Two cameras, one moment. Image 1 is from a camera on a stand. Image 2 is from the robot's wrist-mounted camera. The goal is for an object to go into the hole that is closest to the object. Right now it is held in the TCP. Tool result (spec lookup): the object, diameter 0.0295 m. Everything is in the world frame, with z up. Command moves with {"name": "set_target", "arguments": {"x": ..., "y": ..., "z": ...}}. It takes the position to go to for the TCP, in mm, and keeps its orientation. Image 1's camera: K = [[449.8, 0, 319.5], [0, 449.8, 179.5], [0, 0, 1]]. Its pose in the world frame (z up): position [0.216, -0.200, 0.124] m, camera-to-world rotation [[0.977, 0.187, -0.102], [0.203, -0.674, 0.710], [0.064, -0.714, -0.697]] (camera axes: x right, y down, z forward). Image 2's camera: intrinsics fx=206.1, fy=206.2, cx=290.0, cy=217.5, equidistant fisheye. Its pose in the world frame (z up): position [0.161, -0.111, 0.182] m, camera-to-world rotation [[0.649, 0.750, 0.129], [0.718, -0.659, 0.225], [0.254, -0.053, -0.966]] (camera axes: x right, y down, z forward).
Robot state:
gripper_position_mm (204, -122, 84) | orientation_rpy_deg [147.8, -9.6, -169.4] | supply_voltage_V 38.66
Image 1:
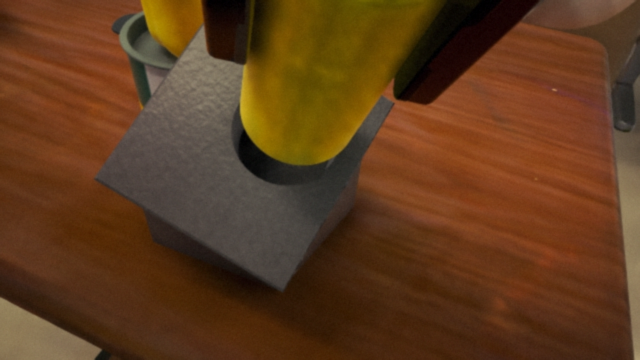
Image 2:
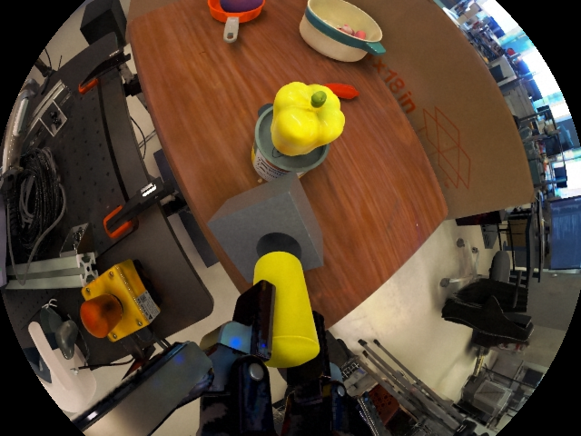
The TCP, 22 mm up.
{"name": "set_target", "arguments": {"x": 204, "y": -122, "z": 106}}
